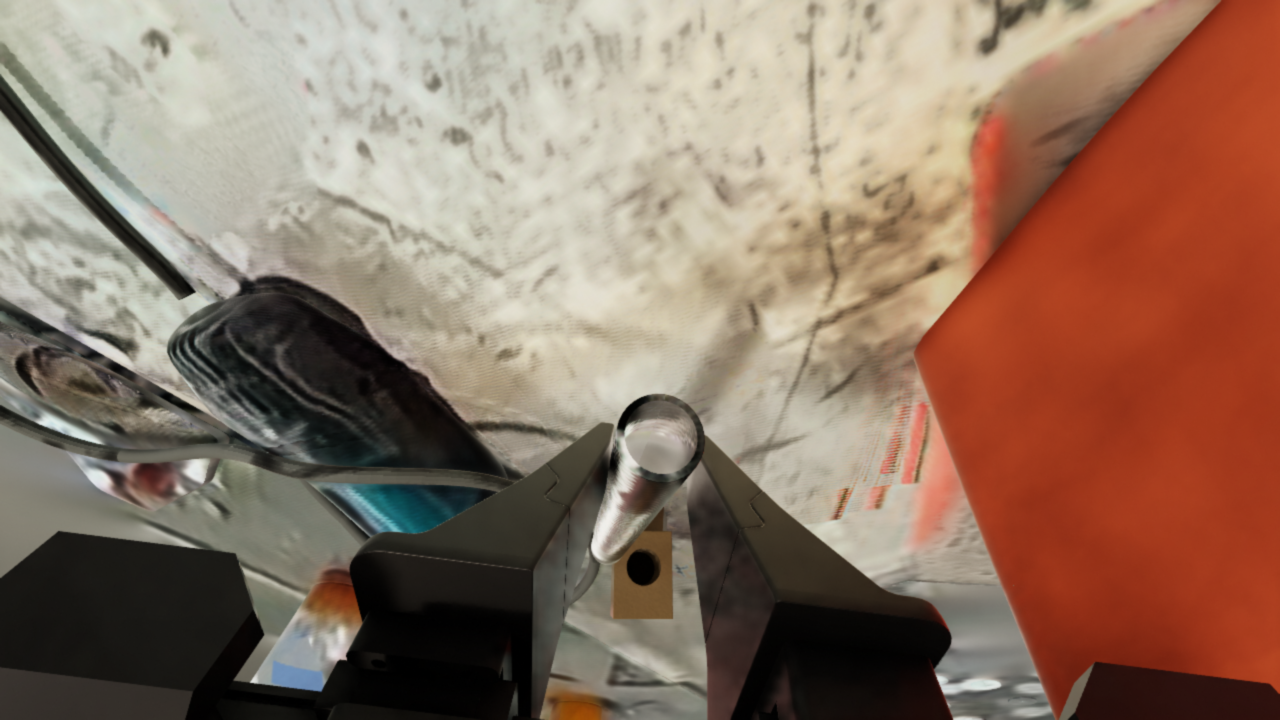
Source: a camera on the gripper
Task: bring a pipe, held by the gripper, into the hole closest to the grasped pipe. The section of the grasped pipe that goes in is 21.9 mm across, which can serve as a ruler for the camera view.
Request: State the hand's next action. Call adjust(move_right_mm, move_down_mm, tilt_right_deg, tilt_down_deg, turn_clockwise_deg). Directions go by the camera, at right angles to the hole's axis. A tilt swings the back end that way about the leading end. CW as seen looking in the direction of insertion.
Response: adjust(24.5, 11.5, -1, 2, 0)
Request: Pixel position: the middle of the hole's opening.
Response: (643, 566)
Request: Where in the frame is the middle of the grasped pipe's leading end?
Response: (607, 546)
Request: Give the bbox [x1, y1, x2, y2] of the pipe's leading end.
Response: [591, 529, 624, 564]
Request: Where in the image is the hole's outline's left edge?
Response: (626, 566)
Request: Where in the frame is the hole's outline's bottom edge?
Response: (643, 585)
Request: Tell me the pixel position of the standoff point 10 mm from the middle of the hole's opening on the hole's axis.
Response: (645, 566)
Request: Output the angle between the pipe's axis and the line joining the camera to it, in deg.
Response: 6°
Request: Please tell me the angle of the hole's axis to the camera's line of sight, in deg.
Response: 5°
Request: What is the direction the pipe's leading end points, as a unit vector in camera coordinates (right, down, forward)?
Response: [-0.10, 0.41, 0.90]
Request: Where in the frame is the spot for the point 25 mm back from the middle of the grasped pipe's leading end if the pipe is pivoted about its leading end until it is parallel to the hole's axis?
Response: (609, 544)
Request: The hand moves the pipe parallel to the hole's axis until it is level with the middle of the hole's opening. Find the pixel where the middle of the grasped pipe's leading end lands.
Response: (607, 548)
